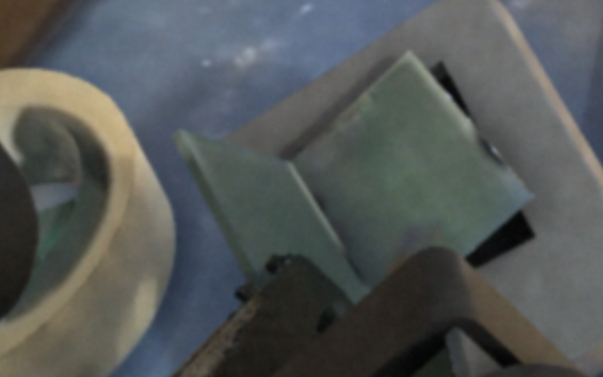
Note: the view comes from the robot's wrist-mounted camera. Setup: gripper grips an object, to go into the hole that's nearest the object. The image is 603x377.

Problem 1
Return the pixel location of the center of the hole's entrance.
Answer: (406, 188)

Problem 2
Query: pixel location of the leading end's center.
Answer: (400, 181)

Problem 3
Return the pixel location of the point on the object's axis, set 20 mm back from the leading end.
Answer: (361, 168)

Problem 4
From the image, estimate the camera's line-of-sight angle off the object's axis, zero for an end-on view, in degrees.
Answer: 25

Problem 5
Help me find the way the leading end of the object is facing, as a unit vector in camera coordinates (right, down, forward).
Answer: [0.43, 0.32, 0.84]

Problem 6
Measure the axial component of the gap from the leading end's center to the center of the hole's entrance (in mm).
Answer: 4.5

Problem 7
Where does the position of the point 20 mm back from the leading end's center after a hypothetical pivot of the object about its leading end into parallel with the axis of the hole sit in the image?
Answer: (362, 173)

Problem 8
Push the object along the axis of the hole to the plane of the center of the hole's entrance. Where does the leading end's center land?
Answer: (408, 183)

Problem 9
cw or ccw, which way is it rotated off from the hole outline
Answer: ccw

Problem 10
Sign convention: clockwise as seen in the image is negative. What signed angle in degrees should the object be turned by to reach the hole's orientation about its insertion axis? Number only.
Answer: -12

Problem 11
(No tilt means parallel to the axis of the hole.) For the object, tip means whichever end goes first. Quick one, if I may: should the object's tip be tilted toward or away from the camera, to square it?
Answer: Away

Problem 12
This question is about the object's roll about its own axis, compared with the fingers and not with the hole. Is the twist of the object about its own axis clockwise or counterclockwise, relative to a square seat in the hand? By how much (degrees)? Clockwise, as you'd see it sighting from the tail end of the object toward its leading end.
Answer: 1 degree counterclockwise
